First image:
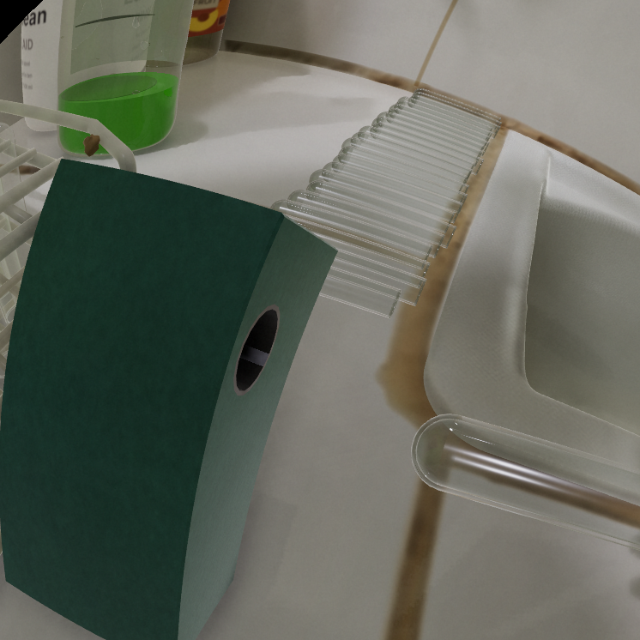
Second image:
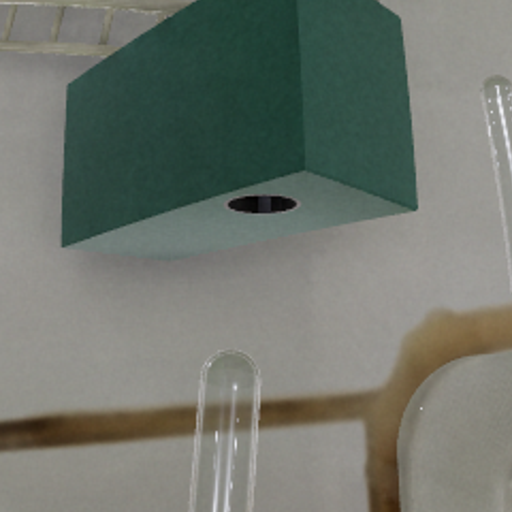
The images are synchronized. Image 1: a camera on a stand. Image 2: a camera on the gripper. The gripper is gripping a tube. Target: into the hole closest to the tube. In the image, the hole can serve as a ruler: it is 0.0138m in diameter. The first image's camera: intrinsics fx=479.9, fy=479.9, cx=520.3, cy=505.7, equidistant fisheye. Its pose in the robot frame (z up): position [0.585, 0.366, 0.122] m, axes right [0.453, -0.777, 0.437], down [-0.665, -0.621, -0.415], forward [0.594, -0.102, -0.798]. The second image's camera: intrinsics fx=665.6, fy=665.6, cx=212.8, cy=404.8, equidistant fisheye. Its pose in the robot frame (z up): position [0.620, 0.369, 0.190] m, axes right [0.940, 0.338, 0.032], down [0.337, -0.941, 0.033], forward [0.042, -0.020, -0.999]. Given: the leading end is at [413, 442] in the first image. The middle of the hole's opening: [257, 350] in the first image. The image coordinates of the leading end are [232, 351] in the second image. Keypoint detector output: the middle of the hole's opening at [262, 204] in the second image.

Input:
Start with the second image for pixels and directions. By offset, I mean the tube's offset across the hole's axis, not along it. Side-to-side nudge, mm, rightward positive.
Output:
6.1 mm
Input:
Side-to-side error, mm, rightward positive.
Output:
-6.1 mm
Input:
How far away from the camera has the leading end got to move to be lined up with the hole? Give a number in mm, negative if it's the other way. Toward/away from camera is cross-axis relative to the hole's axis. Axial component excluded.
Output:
1.9
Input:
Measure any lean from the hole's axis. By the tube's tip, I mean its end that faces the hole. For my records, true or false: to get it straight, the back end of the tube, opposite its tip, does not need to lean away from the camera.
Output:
False
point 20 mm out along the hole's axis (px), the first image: [369, 394]
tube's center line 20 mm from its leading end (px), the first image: [544, 480]
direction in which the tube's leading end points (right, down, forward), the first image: [-0.96, -0.29, 0.01]
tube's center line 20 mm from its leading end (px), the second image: [224, 454]
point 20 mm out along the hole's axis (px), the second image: [264, 304]
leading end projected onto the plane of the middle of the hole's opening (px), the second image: [230, 202]
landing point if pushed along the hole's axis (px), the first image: [237, 372]
